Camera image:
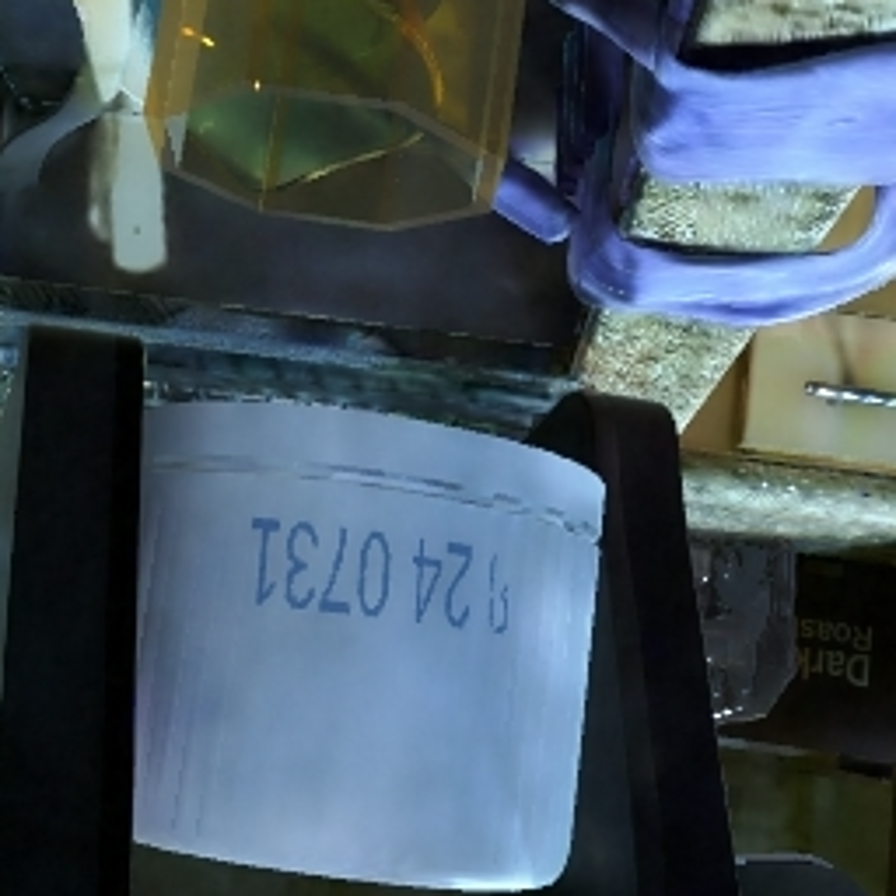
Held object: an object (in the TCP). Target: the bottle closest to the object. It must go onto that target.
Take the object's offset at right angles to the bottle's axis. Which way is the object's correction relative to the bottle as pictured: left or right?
Left
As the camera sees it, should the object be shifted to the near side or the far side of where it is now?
the far side
